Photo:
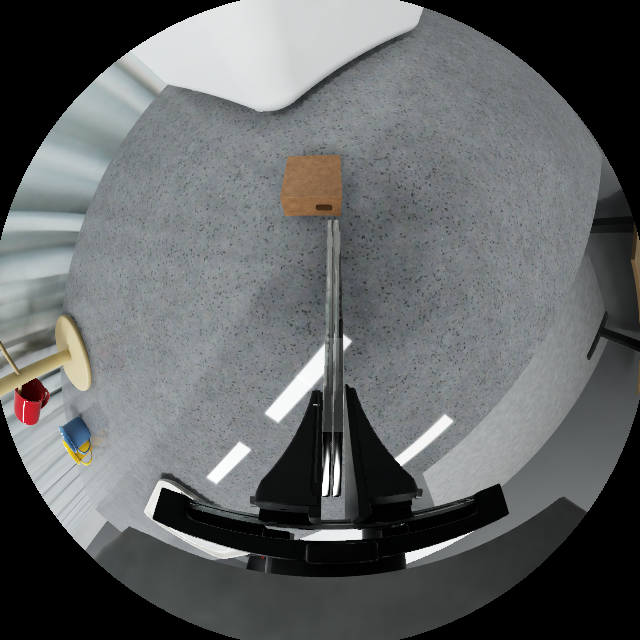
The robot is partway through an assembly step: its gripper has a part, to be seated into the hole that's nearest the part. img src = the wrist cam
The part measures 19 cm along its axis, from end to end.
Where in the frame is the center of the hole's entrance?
(324, 207)
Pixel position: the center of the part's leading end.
(333, 220)
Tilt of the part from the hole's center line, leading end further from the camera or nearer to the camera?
Nearer
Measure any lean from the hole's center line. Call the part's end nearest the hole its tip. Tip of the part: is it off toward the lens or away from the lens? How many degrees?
Toward the lens, 9°
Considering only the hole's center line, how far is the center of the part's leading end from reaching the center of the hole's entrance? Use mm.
12.2 mm
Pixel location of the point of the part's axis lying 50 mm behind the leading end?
(334, 293)
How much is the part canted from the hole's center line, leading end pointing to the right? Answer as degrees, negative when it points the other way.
-1
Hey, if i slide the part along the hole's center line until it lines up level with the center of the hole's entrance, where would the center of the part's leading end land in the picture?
(333, 207)
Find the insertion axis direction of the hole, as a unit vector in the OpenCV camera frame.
[0.03, -0.97, 0.22]
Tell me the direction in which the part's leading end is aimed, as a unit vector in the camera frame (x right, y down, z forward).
[0.01, -1.00, 0.08]
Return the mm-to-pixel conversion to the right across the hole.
1.4
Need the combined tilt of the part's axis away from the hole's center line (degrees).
9°
